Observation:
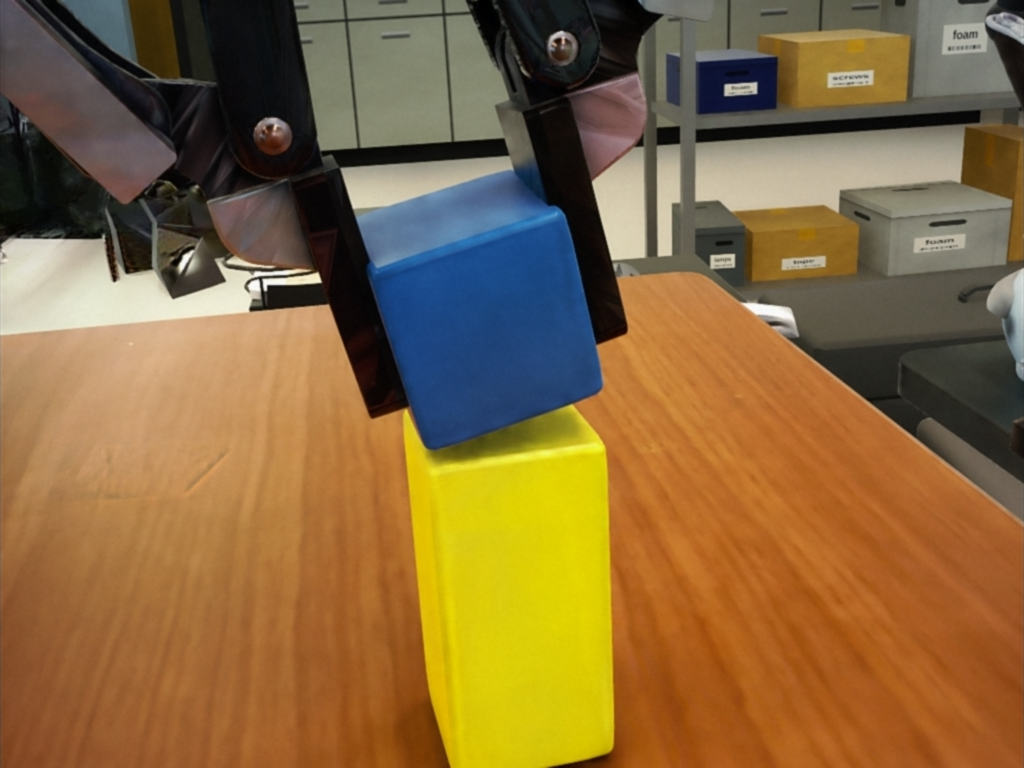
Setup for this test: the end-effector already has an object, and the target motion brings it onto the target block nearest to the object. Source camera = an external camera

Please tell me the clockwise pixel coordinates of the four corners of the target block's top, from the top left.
(400, 403), (559, 382), (609, 442), (426, 468)

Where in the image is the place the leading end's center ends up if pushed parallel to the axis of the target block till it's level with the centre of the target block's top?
(498, 423)

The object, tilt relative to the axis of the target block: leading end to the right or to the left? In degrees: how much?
Right, 10.7°

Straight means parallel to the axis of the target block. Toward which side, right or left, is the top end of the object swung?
left

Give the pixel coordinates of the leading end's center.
(496, 388)

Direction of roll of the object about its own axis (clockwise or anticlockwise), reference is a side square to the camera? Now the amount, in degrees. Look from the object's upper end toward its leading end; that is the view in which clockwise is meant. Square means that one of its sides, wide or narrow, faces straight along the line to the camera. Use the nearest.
Anticlockwise, 7.6°

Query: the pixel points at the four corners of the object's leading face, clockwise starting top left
(394, 382), (554, 328), (611, 395), (427, 458)

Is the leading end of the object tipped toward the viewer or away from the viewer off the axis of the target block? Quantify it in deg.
Away, 6.3°

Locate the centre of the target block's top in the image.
(499, 422)

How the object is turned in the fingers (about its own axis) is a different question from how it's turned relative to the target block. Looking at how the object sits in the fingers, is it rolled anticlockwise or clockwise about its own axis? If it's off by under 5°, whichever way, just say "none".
none

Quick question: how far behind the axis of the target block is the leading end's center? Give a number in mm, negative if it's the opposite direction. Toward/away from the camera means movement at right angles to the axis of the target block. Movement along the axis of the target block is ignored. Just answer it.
0
